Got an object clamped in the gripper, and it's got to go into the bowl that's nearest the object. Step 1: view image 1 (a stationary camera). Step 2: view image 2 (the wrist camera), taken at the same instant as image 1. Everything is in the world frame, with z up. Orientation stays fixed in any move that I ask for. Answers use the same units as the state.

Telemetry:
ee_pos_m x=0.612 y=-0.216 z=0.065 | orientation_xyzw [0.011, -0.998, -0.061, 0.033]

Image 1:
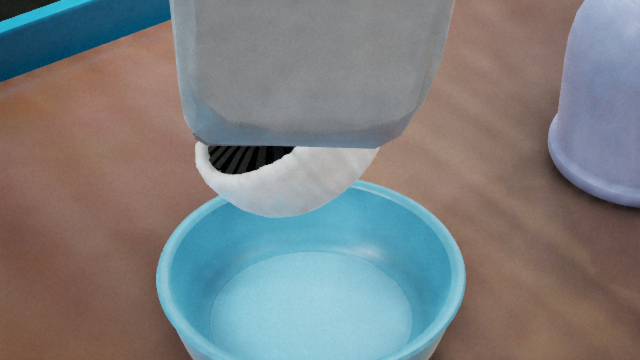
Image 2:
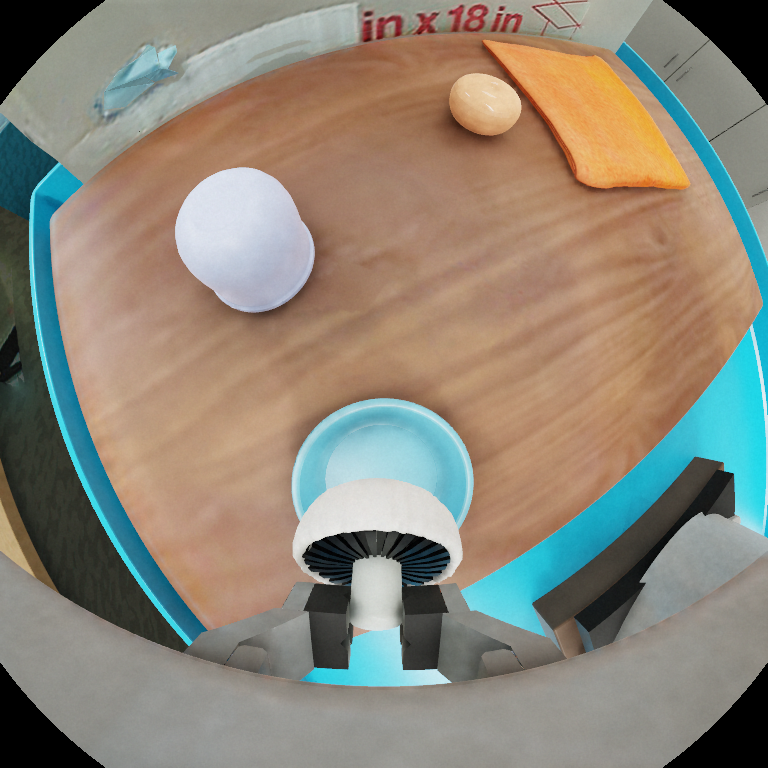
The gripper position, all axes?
x=0.612 y=-0.216 z=0.065
